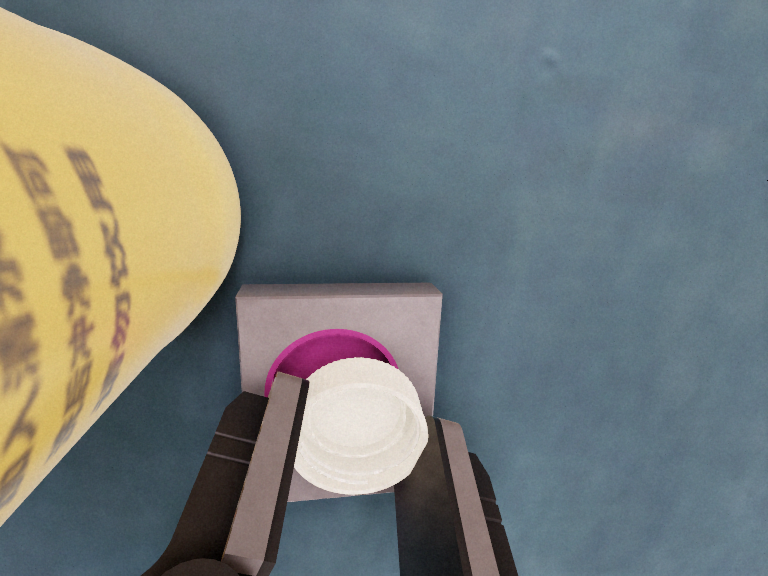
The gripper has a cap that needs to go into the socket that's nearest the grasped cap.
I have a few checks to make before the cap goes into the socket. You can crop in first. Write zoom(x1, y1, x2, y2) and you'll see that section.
zoom(190, 200, 520, 530)
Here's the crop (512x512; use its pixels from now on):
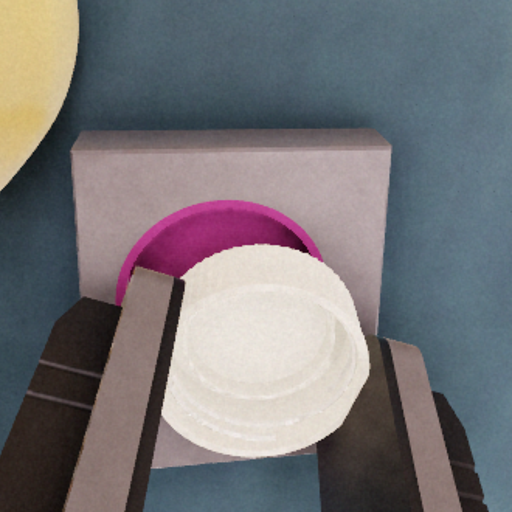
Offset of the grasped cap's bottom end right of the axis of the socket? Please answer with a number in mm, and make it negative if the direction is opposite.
+5
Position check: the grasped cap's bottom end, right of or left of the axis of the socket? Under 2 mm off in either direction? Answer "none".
Right
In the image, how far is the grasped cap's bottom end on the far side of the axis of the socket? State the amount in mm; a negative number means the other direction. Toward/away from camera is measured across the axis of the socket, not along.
+1
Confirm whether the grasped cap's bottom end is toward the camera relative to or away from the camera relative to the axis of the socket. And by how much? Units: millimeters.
1 mm away
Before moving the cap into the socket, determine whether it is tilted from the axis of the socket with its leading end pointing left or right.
Right
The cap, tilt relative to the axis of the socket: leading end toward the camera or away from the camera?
Toward
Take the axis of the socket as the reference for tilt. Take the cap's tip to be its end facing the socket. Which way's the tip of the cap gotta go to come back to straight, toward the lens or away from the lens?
Away
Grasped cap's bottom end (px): [258, 324]
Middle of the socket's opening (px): [224, 298]
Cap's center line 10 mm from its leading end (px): [260, 372]
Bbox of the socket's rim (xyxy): [125, 208, 319, 380]
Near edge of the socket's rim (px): [211, 209]
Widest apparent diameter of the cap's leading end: 194 px
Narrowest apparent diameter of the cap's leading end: 157 px
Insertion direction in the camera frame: [-0.16, -0.28, 0.95]
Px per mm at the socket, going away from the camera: 5.6
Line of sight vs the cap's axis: 39°
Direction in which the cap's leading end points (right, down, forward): [-0.08, -0.39, 0.92]
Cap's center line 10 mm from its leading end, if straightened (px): [266, 365]
